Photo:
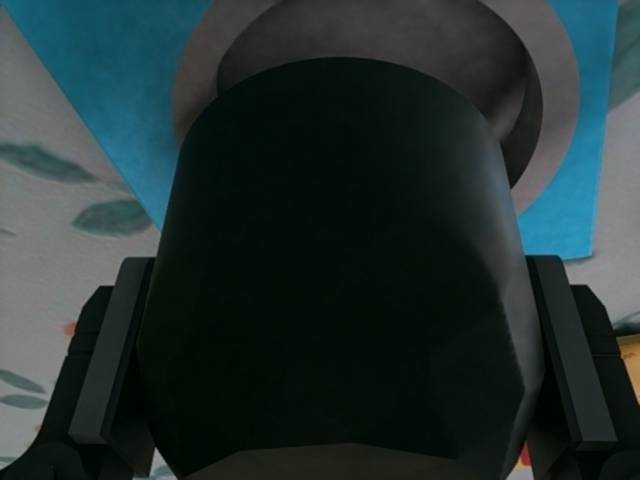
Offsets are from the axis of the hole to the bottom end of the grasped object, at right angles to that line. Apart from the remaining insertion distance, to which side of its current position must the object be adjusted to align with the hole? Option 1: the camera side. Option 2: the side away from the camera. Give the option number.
1
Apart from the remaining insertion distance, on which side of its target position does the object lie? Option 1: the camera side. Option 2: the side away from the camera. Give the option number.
2
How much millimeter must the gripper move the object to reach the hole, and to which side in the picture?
7.5 mm to the right
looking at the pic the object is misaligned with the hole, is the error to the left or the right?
to the left
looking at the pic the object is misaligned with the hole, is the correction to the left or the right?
to the right
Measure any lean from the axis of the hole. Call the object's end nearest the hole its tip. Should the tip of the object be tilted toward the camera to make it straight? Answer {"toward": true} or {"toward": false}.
{"toward": false}
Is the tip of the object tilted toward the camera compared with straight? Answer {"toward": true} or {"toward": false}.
{"toward": true}
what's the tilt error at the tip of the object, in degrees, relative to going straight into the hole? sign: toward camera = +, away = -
+3°
